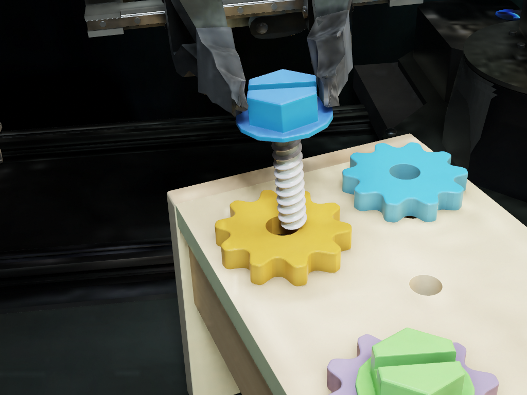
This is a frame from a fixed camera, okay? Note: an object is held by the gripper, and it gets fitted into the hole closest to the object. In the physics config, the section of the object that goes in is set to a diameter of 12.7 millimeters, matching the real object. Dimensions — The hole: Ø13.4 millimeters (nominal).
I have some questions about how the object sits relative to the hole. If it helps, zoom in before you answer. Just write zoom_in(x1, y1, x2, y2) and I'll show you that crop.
zoom_in(190, 110, 360, 280)
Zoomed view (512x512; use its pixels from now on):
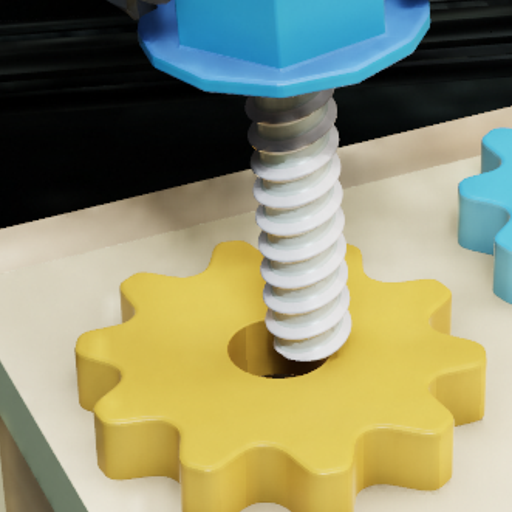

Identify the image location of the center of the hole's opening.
[279, 347]

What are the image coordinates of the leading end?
[311, 340]

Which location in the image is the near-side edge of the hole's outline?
[279, 378]

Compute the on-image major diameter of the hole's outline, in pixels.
103 px

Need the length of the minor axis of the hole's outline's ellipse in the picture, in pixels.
59 px

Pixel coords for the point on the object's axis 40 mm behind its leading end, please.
[289, 73]

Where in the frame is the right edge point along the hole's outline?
[331, 346]

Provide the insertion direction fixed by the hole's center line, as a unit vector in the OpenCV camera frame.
[0.03, 0.84, 0.55]

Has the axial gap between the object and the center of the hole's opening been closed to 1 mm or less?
yes

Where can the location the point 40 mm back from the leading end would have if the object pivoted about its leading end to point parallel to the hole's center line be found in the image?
[307, 68]

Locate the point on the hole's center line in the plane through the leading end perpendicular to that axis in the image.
[279, 342]

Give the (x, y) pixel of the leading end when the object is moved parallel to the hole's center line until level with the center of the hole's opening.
[311, 345]

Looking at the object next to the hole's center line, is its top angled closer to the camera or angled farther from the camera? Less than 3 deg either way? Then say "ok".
ok

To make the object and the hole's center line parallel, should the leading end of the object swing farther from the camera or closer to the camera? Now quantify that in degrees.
closer, 2 deg

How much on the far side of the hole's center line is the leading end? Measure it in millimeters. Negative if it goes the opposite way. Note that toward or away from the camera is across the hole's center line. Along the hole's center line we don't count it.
0

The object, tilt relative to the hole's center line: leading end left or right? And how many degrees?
right, 3 deg

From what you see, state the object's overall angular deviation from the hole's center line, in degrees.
4 deg
